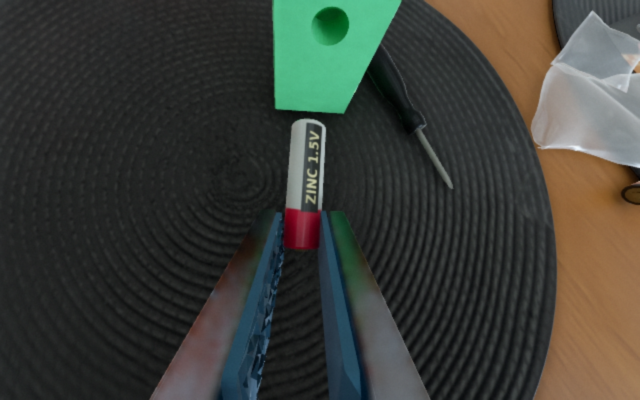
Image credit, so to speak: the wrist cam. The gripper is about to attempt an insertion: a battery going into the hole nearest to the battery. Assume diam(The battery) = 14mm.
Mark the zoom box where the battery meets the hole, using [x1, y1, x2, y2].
[120, 0, 440, 320]
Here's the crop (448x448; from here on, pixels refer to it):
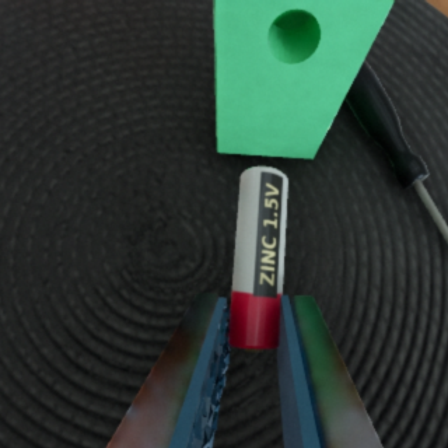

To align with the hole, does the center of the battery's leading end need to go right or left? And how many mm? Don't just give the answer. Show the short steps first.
Leading end at [264, 176], hole at [293, 39]
Gap along the axis ≈ 33.5 mm
Pushed straight in, it lands at [258, 81]
Its miss has a component of 37.9 px left
Scale that way ≈ 3.36 px/mm
Offset = 37.9 / 3.36 = 11.3 mm
=> Right, 11.3 mm

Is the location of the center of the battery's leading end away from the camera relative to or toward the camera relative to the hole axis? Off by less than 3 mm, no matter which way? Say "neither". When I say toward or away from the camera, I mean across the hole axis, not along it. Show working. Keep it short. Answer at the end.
Leading end at [264, 176], hole at [293, 39]
Gap along the axis ≈ 33.5 mm
Pushed straight in, it lands at [258, 81]
Its miss has a component of 38.1 px away from the camera
Scale that way ≈ 3.14 px/mm
Offset = 38.1 / 3.14 = 12.1 mm
=> Away

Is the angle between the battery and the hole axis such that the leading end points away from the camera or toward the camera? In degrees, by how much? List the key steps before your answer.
If it were straight, the battery would be seen about 59° from end-on
It's seen about 61° from end-on
Its rear end leans 61 - 59 = 2° away from the camera, so its leading end points toward the camera
=> Toward, 2°

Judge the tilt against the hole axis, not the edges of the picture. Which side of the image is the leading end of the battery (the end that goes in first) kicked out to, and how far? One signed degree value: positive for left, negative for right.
-7°

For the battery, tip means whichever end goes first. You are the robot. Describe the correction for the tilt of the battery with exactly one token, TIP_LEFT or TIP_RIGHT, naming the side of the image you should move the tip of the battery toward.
TIP_LEFT
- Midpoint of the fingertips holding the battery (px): [254, 327]
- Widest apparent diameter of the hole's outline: 57 px
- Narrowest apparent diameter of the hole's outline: 51 px
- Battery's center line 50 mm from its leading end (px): [253, 349]
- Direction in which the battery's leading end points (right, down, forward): [0.05, -0.99, 0.16]
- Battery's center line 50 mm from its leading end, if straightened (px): [274, 349]
